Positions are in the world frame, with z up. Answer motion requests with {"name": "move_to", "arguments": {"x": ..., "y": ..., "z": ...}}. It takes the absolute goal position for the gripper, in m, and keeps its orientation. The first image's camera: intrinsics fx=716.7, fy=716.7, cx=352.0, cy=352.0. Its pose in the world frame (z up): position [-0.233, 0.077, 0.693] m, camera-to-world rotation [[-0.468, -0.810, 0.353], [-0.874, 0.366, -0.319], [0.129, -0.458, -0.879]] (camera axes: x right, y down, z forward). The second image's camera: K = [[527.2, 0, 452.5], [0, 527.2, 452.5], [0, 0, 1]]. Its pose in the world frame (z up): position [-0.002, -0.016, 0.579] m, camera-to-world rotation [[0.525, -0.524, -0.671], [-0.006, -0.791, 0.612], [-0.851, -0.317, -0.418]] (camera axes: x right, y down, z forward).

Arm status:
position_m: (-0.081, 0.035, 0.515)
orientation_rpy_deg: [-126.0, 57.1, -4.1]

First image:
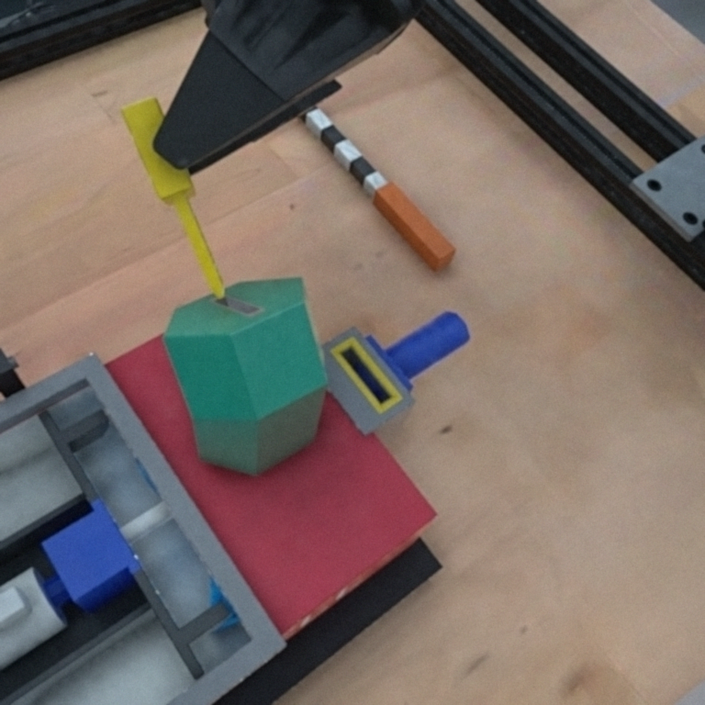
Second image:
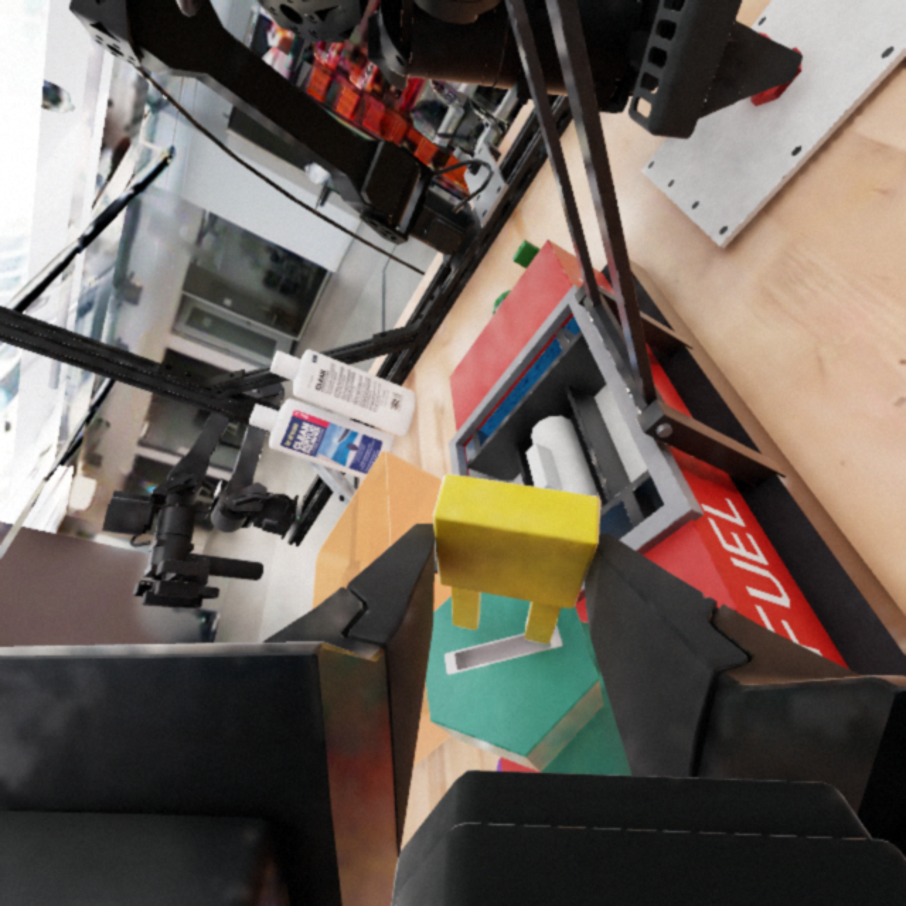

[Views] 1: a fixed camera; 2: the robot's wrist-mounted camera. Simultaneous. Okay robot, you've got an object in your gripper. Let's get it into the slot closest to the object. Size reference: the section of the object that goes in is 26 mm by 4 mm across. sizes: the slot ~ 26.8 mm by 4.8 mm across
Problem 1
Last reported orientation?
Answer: [-126.0, 57.1, -4.1]
